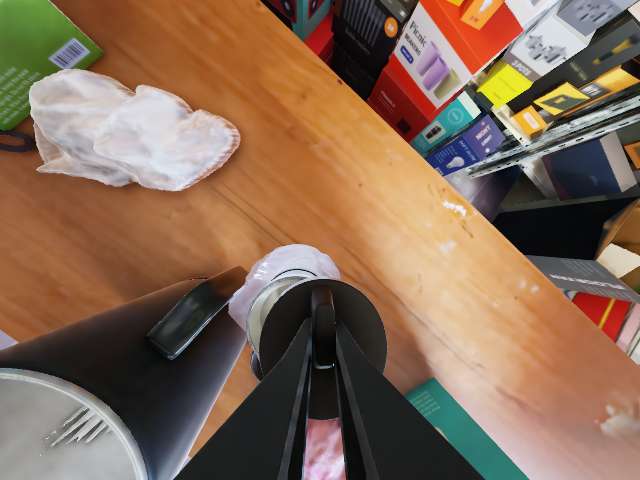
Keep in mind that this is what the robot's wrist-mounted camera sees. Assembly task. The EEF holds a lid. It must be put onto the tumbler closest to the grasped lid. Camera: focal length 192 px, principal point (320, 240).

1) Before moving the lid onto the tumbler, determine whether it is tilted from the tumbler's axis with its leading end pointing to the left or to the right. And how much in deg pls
1° right
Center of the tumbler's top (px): (295, 324)
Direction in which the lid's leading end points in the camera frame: [-0.06, 0.23, 0.97]
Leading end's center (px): (322, 336)
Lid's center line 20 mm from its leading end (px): (324, 346)
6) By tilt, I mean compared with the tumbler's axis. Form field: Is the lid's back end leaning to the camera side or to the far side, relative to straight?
The back end leans 14° to the camera side.
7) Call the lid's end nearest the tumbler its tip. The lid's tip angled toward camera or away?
away
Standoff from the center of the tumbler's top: 20 mm
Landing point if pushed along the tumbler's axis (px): (319, 322)
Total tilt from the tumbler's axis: 14°
